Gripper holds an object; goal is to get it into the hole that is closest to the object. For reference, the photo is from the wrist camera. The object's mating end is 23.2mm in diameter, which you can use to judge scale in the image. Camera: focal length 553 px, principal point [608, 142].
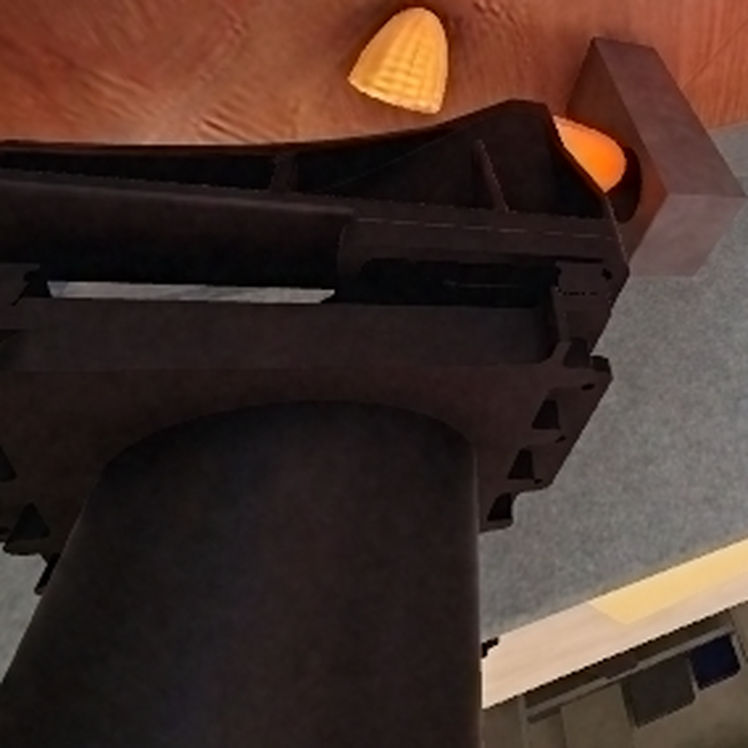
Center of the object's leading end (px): [622, 164]
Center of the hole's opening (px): [623, 184]
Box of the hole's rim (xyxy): [606, 146, 641, 223]
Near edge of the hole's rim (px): [641, 186]
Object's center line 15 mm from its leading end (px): [585, 163]
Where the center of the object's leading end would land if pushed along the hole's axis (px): [629, 164]

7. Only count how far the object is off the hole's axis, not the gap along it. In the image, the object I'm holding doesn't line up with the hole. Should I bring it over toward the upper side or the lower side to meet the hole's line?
lower

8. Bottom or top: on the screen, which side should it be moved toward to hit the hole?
bottom

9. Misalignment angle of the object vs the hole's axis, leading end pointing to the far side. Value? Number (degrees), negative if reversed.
2

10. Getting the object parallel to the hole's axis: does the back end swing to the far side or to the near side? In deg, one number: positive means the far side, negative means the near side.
2

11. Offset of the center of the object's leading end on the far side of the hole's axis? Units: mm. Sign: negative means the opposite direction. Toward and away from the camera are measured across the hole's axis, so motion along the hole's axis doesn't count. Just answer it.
-3.9

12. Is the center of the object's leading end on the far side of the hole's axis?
No
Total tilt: 4°
